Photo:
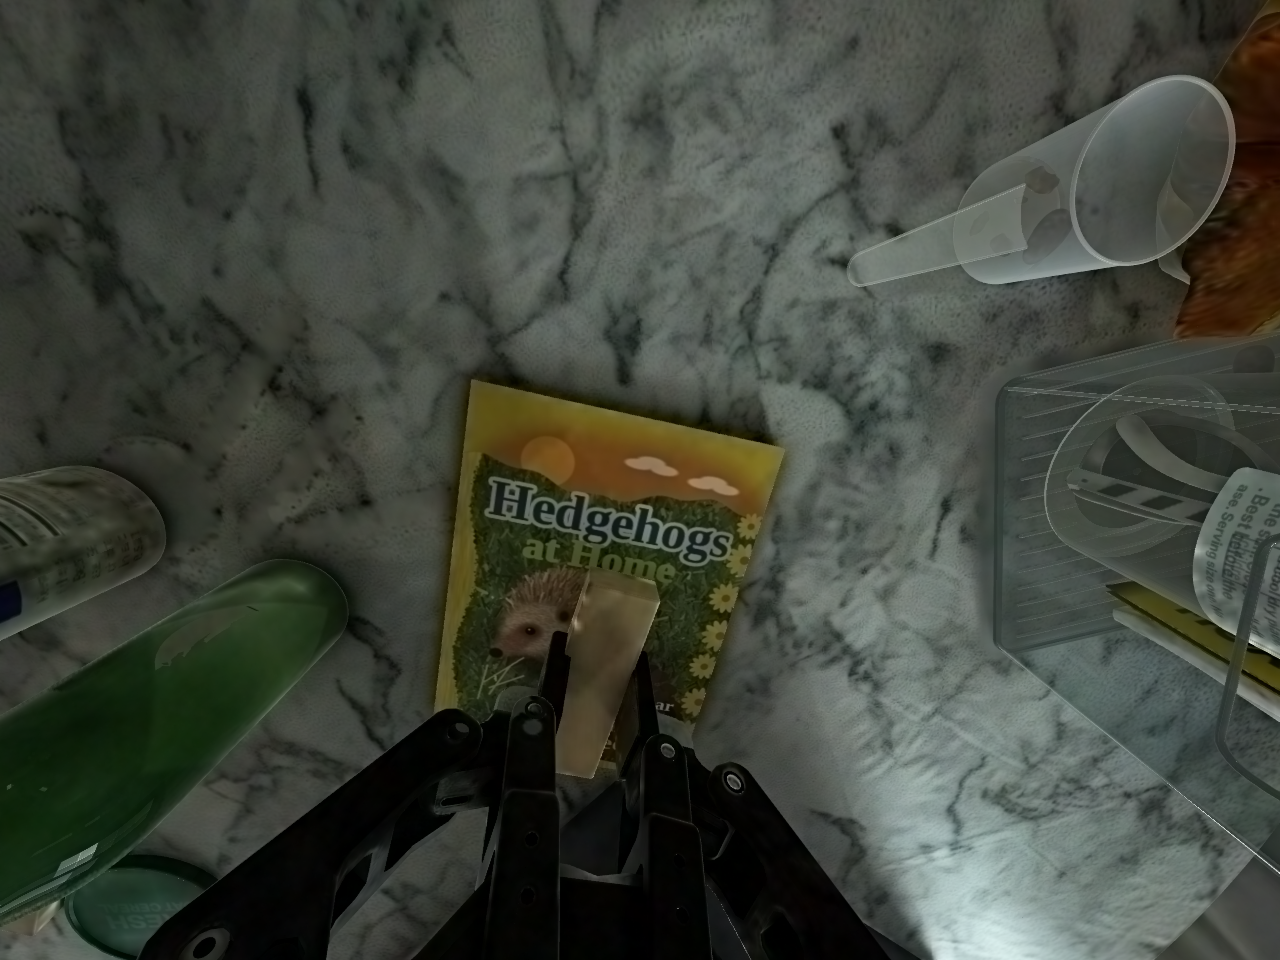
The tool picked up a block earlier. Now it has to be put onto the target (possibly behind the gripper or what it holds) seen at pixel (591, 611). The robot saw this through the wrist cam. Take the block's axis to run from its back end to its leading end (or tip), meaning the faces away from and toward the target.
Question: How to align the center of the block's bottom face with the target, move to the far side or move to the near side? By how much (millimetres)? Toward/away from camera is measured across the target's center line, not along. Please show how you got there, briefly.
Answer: Leading end at [592, 659], target at [591, 611]
Gap along the axis ≈ 35.6 mm
Pushed straight on, it lands at [596, 606]
Its miss has a component of 5.2 px to the near side
Scale that way ≈ 1.9 px/mm
Offset = 5.2 / 1.9 = 2.7 mm
=> 2.7 mm to the far side
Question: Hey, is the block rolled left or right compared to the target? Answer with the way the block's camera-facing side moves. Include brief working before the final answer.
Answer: Across its leading end, its midline runs from [560, 652] to [623, 667]
Matched to the target, that would run from [559, 655] to [624, 664]
So it's rolled about 7° right
=> Right
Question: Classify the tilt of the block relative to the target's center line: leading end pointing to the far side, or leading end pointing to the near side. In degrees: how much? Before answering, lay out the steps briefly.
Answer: Leading end at [592, 659]
10 mm back along its center line: [591, 677]
If it were straight, that would be at [590, 679]
The difference has a component of 1.5 px to the near side
At about 2.32 px/mm, that's 1.5 / 2.32 = 0.6 mm
Its back end leans asin(0.6 / 10) = 3° that way, so its leading end points to the far side
=> 3° to the far side
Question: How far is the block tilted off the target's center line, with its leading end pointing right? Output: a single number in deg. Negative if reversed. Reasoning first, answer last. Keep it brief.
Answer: Leading end at [592, 659]
10 mm back along its center line: [591, 677]
If it were straight, that would be at [590, 679]
The difference has a component of 0.9 px right
At about 2.81 px/mm, that's 0.9 / 2.81 = 0.3 mm
Its back end leans asin(0.3 / 10) = 2° that way, so its leading end points left
=> -2
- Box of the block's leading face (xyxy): [532, 562, 655, 746]
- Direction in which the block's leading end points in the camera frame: [-0.09, -0.23, 0.97]
